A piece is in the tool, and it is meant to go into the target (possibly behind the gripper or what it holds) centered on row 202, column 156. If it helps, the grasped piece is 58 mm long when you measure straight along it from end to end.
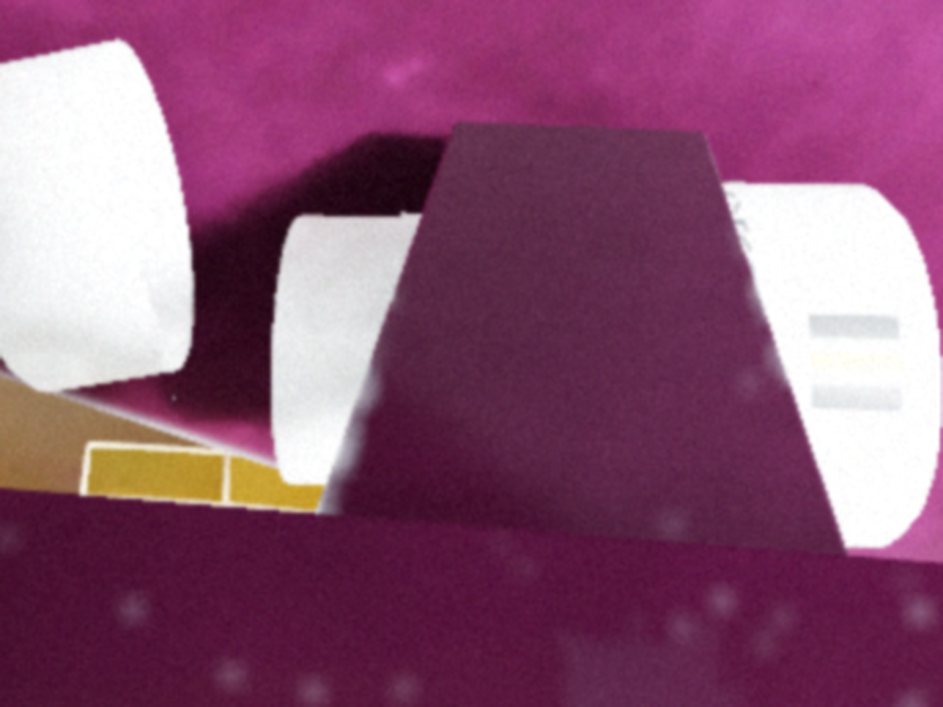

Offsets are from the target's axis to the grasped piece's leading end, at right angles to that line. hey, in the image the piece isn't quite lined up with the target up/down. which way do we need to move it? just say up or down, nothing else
up

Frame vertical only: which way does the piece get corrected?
Toward the top

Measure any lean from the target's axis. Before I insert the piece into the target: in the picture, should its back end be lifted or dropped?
Lifted

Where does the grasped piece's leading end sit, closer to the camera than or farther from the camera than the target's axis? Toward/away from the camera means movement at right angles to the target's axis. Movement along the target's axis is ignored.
farther

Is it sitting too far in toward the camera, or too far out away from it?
Too far out away from it

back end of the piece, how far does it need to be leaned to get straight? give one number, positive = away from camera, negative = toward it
+4°

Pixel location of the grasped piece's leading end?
(293, 346)

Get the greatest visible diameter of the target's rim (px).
283 px

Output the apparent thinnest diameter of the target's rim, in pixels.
56 px

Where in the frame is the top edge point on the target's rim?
(133, 64)

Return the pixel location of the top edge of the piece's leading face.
(297, 215)

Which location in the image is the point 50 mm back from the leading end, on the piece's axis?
(804, 359)

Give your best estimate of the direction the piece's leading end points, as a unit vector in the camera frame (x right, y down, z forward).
[-1.00, -0.01, 0.05]

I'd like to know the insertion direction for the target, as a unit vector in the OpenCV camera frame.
[-0.98, 0.19, -0.03]

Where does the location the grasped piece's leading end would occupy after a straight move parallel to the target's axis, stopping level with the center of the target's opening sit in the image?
(200, 365)
